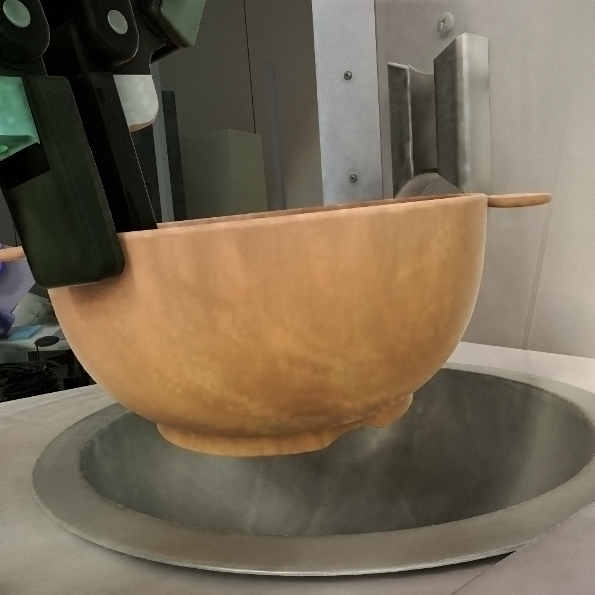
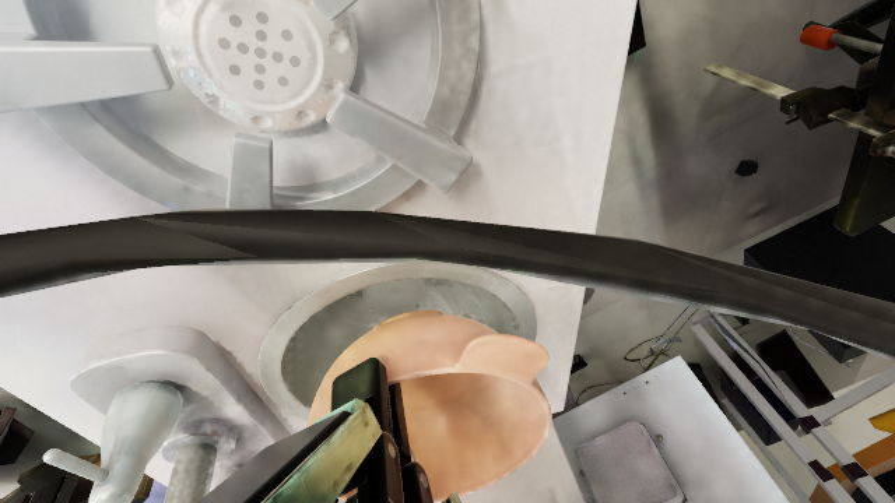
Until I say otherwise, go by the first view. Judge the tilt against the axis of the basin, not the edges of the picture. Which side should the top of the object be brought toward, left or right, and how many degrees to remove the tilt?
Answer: Right, 3°
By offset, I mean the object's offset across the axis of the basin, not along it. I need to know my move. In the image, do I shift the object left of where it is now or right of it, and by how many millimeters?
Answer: Right of it, 14 mm
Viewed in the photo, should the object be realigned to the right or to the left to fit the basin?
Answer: Right
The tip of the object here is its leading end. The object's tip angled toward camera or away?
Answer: away
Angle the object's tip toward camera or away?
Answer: toward
